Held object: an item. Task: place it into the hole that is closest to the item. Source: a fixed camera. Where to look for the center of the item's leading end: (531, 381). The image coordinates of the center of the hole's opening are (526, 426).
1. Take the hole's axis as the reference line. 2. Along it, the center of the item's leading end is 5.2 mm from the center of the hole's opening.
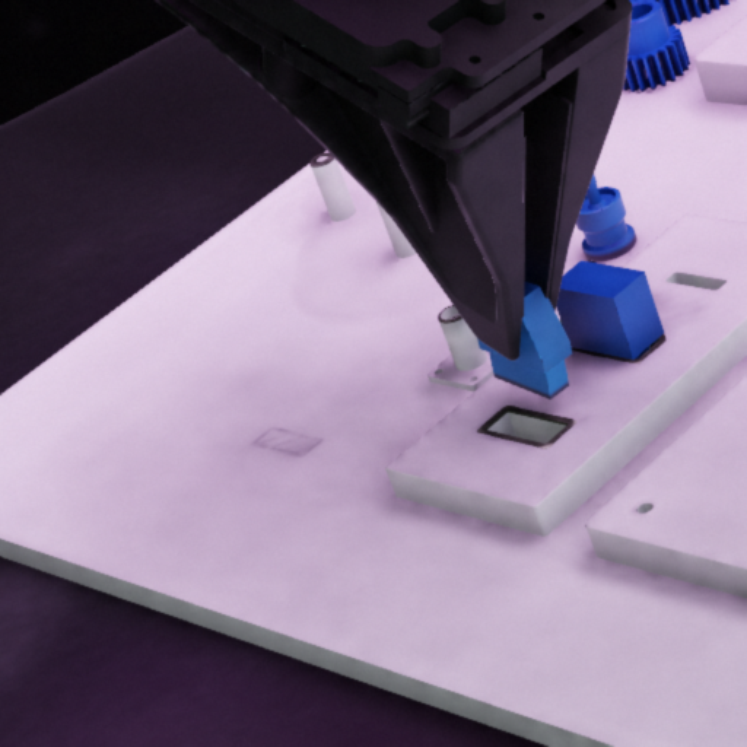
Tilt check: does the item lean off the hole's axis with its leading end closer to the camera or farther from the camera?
Farther
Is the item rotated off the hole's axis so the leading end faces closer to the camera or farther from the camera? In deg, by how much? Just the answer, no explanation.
5 degrees farther
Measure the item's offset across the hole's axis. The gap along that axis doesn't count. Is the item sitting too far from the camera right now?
Yes
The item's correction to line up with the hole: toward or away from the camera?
Toward
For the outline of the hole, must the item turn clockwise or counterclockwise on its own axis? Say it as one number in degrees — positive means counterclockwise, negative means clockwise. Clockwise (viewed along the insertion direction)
2
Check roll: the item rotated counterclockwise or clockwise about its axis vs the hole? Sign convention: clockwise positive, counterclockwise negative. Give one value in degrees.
2
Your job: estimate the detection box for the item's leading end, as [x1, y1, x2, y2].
[494, 363, 569, 399]
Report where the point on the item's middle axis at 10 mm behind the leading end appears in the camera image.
(524, 346)
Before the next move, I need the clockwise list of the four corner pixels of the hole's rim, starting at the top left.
(483, 429), (506, 409), (569, 423), (545, 444)
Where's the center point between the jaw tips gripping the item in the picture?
(511, 336)
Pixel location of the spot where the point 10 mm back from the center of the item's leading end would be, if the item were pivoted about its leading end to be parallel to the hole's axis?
(519, 346)
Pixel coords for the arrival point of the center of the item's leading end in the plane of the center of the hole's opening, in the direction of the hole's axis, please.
(538, 399)
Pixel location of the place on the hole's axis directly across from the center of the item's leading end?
(519, 408)
